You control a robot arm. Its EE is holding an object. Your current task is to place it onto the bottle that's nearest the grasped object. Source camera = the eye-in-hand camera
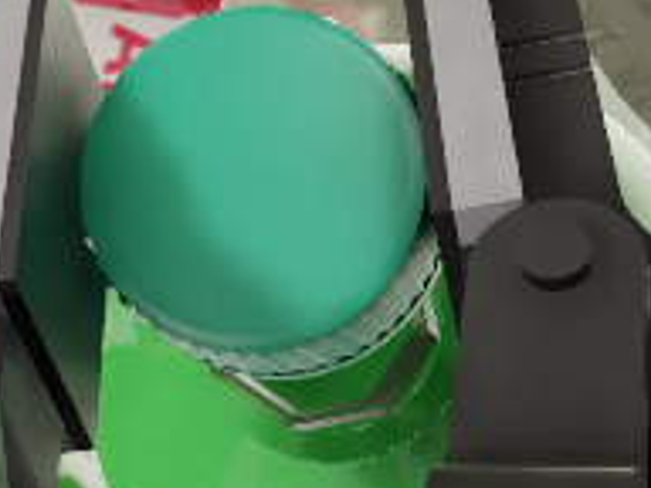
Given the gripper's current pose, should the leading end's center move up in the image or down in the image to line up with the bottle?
Down
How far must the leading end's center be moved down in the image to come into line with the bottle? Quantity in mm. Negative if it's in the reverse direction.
6.0
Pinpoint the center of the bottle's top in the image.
(309, 307)
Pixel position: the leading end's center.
(282, 209)
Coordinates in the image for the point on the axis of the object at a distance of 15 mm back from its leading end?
(251, 177)
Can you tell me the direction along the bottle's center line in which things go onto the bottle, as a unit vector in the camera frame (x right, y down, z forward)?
[0.21, 0.16, 0.96]
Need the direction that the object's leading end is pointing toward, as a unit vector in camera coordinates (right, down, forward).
[0.20, 0.20, 0.96]
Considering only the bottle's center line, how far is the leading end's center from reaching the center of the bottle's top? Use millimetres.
Unclear from nearly end-on: about 21 to 41 mm. A side view would help.
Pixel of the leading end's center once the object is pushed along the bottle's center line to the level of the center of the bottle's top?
(332, 252)
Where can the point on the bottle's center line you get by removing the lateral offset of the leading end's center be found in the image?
(255, 274)
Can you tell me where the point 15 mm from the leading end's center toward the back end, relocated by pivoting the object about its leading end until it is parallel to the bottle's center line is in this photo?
(250, 182)
